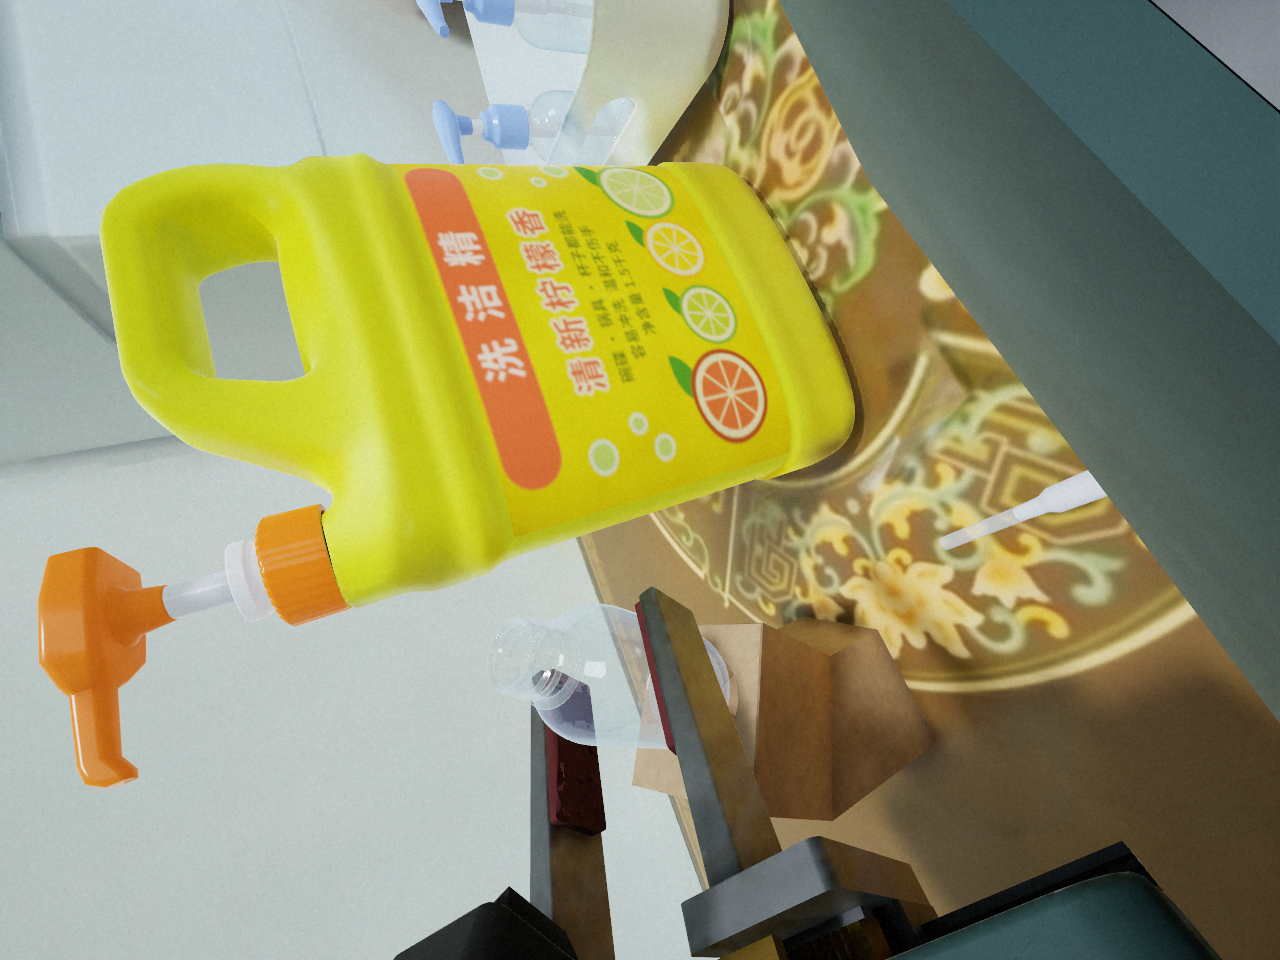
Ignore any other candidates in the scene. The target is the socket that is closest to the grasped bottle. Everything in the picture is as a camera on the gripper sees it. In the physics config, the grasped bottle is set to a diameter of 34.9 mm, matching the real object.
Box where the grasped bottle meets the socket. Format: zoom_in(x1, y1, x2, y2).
zoom_in(420, 500, 880, 960)
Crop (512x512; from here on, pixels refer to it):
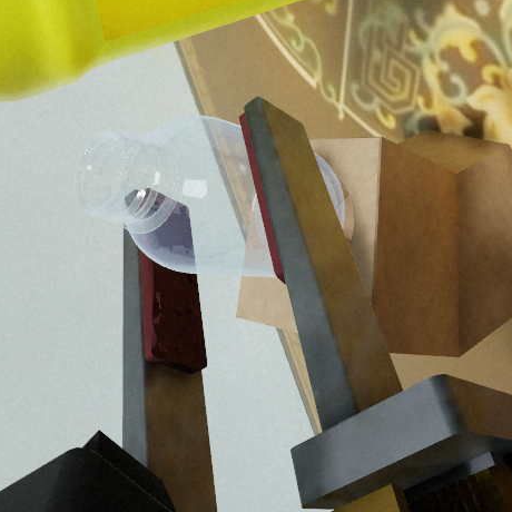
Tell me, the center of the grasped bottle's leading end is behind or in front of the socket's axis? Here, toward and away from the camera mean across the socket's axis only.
In front
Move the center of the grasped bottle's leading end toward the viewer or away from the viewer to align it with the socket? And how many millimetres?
15.6 mm away
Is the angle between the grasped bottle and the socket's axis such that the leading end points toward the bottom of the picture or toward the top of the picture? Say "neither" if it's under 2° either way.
Up
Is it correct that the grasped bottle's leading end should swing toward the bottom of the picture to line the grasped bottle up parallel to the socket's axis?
Yes
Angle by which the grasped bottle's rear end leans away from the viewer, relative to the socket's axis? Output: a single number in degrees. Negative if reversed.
-6
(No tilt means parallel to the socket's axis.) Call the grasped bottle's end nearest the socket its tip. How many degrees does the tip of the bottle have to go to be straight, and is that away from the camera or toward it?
6°, toward the camera
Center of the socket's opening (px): (308, 220)
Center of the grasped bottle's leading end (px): (296, 210)
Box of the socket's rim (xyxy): [267, 166, 353, 281]
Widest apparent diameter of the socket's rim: 115 px
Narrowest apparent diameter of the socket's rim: 85 px
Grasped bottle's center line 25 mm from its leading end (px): (244, 200)
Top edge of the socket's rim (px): (319, 166)
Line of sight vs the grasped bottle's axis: 33°
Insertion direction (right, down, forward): [0.67, 0.43, 0.60]
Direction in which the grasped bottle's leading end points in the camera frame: [0.61, 0.39, 0.69]
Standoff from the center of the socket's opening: 26.2 mm
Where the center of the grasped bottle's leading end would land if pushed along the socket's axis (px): (347, 225)
